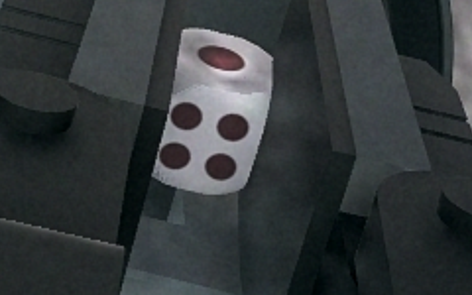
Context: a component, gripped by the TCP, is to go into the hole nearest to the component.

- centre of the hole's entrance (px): [114, 184]
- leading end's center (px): [191, 160]
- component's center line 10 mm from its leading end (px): [218, 67]
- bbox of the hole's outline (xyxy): [41, 145, 184, 226]
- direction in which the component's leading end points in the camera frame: [-0.24, 0.86, 0.45]
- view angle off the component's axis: 59°
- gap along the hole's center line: 3.5 mm
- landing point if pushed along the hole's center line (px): [180, 195]
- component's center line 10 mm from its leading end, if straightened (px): [221, 58]
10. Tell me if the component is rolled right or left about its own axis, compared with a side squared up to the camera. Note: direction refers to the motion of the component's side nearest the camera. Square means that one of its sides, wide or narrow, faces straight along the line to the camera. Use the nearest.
right
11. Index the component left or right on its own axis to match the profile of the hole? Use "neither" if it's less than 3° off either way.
neither
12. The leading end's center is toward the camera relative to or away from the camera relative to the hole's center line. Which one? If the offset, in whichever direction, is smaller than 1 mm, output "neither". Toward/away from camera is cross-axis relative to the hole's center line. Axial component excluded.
away
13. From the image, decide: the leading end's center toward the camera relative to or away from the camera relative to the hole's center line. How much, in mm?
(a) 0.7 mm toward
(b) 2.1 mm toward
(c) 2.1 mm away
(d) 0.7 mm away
c
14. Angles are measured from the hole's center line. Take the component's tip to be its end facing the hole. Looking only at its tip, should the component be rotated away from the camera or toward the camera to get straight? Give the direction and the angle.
Toward the camera, 15°
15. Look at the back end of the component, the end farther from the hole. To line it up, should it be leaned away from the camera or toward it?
Away
